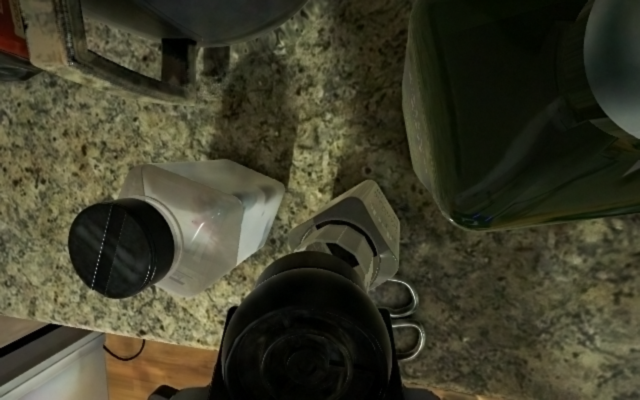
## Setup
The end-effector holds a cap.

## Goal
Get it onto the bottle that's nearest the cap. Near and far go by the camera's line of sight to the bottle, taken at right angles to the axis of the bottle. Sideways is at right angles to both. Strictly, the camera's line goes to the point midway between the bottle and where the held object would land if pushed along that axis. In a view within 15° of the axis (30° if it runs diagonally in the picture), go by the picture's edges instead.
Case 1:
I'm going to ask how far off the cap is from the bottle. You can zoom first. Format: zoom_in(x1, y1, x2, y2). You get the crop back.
zoom_in(200, 180, 410, 390)
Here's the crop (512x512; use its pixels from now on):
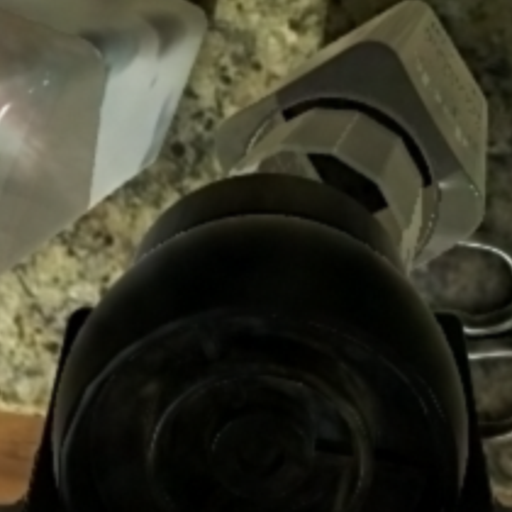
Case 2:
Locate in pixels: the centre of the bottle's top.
(305, 245)
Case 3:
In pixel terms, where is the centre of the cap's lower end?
(267, 305)
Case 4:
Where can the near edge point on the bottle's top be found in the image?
(355, 158)
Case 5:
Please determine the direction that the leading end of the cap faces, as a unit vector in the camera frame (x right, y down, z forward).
[0.00, -0.23, 0.97]
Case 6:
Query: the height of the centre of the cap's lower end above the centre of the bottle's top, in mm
27 mm
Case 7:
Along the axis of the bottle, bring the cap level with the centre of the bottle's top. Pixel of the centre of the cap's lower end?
(303, 244)
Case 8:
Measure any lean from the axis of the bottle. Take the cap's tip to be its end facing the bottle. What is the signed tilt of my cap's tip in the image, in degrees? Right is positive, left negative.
-14°
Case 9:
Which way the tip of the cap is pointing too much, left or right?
It points too much to the left.
